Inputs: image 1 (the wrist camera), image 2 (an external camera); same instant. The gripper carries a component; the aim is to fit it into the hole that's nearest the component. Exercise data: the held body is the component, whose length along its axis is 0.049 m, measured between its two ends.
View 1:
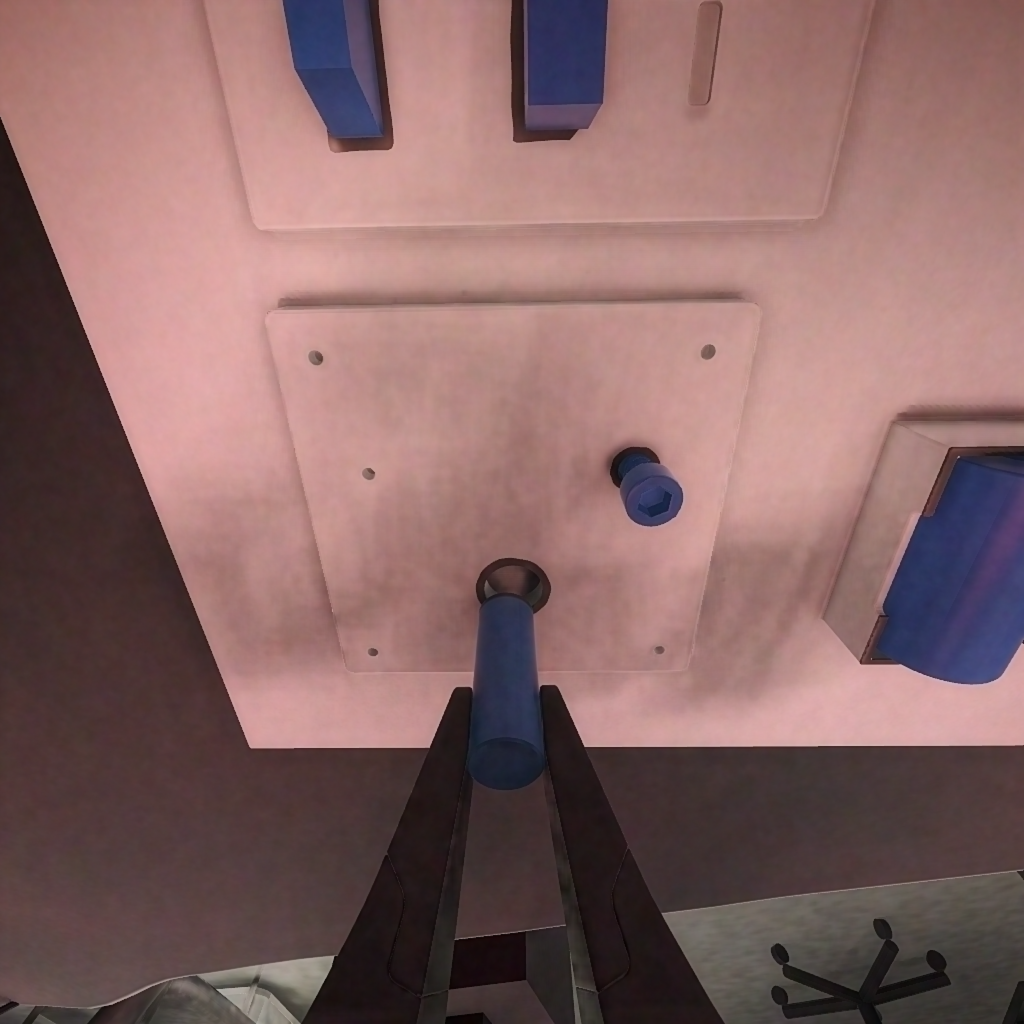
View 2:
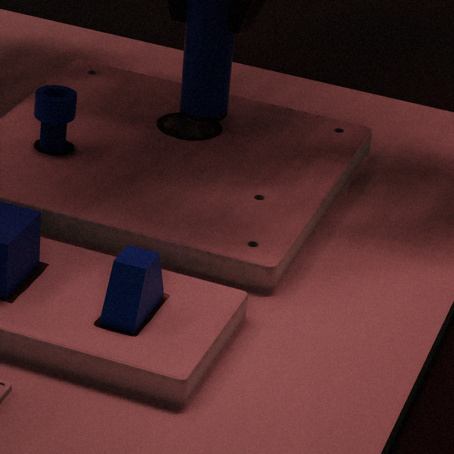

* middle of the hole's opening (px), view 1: [513, 590]
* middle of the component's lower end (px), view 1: [506, 613]
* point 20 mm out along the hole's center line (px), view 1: [513, 637]
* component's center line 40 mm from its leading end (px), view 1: [505, 727]
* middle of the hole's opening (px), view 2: [189, 125]
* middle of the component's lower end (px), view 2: [203, 113]
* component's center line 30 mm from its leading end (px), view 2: [210, 29]
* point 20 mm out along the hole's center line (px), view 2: [194, 70]
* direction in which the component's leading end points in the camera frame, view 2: [-0.08, 0.87, 0.49]
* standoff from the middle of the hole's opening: 3 mm
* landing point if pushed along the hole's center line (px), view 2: [202, 120]
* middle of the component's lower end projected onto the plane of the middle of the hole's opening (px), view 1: [506, 608]

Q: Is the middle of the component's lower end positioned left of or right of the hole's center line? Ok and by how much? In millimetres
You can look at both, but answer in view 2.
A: right, 4 mm

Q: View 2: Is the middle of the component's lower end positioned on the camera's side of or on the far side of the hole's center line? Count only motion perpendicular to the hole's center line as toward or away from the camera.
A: far side

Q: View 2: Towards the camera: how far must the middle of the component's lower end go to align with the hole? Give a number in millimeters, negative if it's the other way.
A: 6

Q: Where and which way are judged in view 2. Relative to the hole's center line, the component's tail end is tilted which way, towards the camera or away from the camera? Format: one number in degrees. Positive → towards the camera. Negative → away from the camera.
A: 1

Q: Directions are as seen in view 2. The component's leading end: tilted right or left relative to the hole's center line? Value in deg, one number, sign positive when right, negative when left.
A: 1
